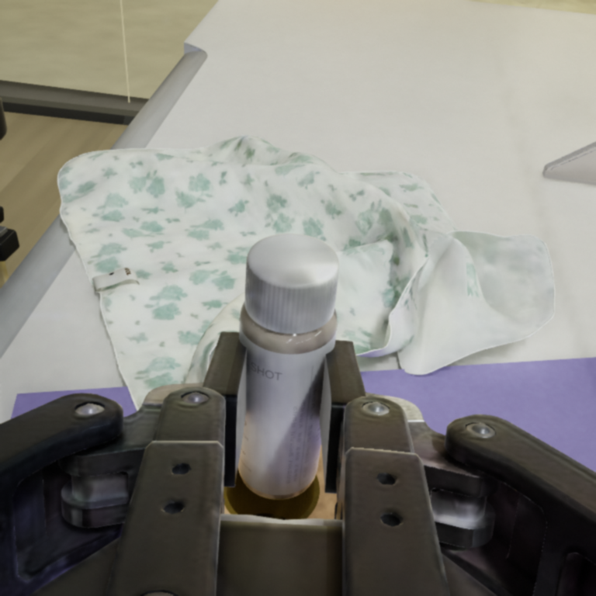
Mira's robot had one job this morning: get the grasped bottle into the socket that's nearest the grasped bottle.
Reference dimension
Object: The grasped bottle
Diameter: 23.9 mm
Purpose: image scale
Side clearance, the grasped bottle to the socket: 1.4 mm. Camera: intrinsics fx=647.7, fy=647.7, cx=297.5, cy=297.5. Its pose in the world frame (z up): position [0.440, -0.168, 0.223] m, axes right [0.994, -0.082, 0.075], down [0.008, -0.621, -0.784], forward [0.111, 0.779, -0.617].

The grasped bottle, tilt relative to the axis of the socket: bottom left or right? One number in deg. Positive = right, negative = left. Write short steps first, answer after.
Bottom at [277, 468]
50 mm back along its center line: [286, 347]
If it were straight, that would be at [288, 345]
The difference has a component of 1.8 px left
At about 3.96 px/mm, that's 1.8 / 3.96 = 0.5 mm
Its tail end leans asin(0.5 / 50) = 1° that way, so its bottom points right
Answer: 1
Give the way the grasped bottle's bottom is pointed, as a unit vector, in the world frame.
[0.01, 0.01, -1.00]
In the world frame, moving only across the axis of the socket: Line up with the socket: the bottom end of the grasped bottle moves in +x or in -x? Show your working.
Move right ≈ -1.6 mm, along [0.99, -0.12, 0.00]
Move away from the camera ≈ -3.0 mm, along [0.12, 0.99, 0.00]
x: -1.6 × 0.99 + -3.0 × 0.12 = -1.9 mm
Answer: -x
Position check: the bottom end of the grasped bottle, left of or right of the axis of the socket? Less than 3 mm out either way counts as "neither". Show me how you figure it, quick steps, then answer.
Bottom at [277, 468], socket at [270, 486]
Gap along the axis ≈ 5.2 mm
Pushed straight in, it lands at [276, 478]
Its miss has a component of 5.4 px right
Scale that way ≈ 3.29 px/mm
Offset = 5.4 / 3.29 = 1.6 mm
Answer: neither
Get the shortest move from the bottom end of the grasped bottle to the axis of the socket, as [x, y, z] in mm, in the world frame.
[-2.0, -2.8, 0.0]
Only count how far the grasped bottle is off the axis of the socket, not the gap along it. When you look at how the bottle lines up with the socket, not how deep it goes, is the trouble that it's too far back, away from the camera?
Yes
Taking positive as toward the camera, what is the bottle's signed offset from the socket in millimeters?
-3.0 mm
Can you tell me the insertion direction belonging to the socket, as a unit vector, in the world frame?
[0.00, 0.00, -1.00]
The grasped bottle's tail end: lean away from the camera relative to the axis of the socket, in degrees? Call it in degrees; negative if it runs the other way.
-1
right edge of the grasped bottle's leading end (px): [316, 471]
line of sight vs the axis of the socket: 36 deg
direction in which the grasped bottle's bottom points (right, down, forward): [-0.07, 0.78, 0.63]
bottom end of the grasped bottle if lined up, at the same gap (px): [271, 476]
